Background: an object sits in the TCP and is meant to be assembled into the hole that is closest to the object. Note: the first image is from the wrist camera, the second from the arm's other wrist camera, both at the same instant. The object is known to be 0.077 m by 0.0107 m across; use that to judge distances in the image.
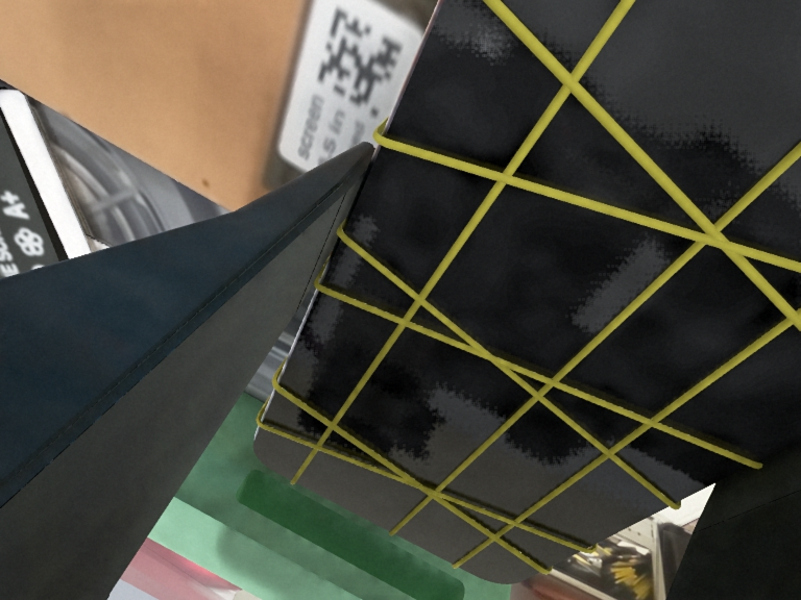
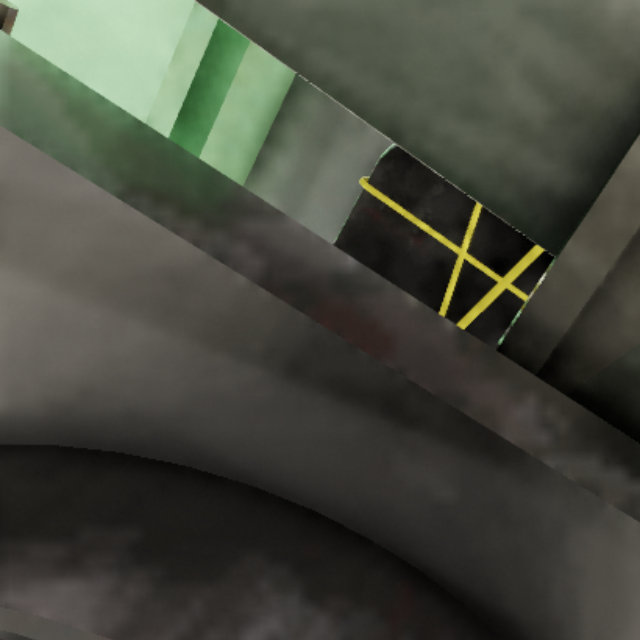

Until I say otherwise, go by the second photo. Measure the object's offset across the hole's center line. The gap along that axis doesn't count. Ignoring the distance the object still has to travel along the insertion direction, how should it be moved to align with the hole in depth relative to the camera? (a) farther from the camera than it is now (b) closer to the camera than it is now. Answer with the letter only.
a
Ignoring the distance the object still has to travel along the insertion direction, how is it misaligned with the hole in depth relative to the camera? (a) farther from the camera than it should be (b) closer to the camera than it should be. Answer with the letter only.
b
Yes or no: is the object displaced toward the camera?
Yes
